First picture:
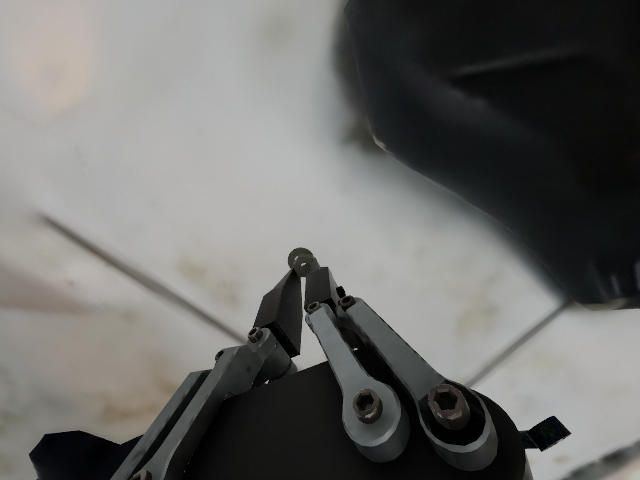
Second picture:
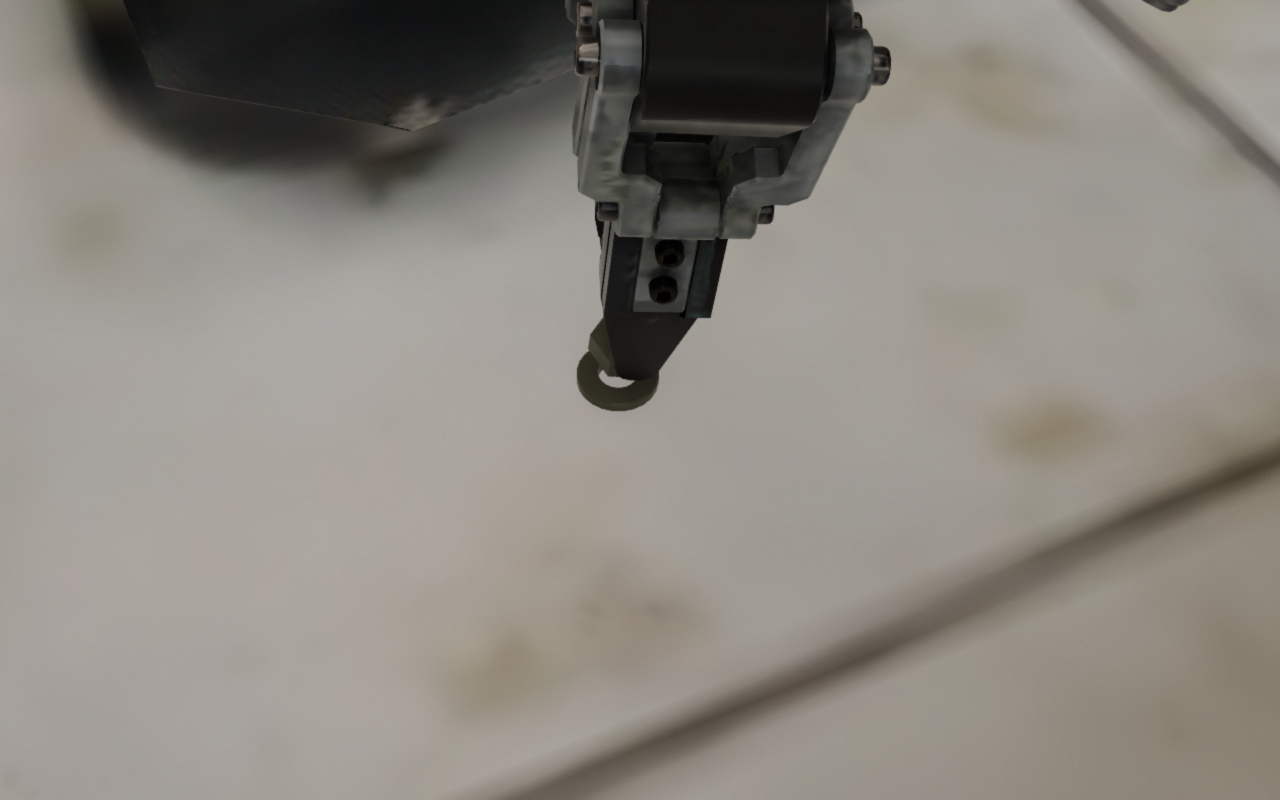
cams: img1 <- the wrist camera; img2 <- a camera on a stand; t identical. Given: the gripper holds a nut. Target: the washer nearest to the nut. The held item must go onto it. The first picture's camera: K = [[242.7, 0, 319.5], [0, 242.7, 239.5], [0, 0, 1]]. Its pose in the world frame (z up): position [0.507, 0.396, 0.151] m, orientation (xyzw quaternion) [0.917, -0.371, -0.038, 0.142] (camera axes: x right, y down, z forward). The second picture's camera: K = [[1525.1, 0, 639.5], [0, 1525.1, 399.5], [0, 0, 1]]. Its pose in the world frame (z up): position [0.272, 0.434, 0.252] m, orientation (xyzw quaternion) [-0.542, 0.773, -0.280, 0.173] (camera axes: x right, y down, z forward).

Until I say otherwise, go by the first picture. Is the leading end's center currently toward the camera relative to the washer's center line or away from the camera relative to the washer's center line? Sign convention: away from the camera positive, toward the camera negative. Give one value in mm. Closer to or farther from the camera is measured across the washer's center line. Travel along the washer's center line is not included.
0.1
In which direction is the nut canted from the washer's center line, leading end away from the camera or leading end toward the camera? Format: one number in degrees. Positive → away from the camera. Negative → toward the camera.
-5.6
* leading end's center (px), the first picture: (305, 263)
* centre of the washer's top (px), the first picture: (300, 261)
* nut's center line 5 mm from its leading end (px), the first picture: (305, 267)
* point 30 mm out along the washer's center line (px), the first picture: (298, 281)
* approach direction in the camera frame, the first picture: [-0.04, -0.29, 0.96]
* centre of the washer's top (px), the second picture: (617, 372)
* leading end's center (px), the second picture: (625, 353)
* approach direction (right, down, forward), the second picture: [-0.04, 0.62, 0.78]
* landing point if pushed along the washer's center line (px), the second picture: (625, 362)
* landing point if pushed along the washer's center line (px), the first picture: (305, 261)
